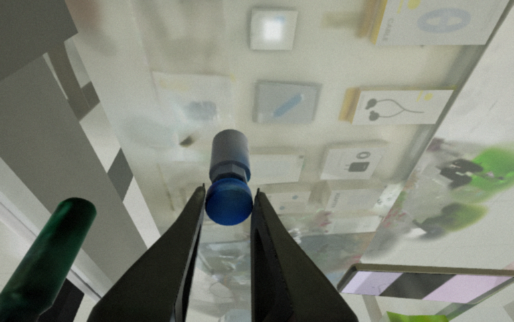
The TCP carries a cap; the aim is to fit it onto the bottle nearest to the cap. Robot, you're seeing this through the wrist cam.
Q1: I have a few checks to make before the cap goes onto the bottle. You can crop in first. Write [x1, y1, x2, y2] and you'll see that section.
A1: [170, 150, 270, 250]
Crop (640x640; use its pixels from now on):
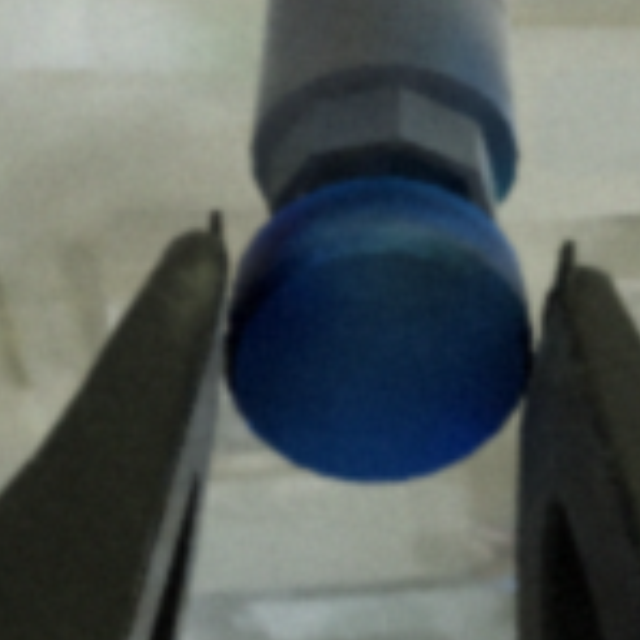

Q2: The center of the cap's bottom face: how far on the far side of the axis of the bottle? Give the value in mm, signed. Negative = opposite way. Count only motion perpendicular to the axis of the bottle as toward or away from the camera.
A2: 3.2

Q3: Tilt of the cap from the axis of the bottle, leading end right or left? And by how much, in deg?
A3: Left, 1 deg

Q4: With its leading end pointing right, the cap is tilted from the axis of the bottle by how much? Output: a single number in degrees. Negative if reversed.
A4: -1

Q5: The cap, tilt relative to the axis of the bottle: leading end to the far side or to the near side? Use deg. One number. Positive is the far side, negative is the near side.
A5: 15
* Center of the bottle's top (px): [384, 220]
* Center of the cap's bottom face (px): [379, 303]
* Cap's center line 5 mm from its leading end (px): [380, 337]
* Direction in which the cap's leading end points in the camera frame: [-0.11, -0.45, 0.88]
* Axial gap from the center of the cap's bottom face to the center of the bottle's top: 7.0 mm
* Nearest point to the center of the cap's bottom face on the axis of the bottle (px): [383, 279]
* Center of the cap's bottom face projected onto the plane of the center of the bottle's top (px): [380, 243]
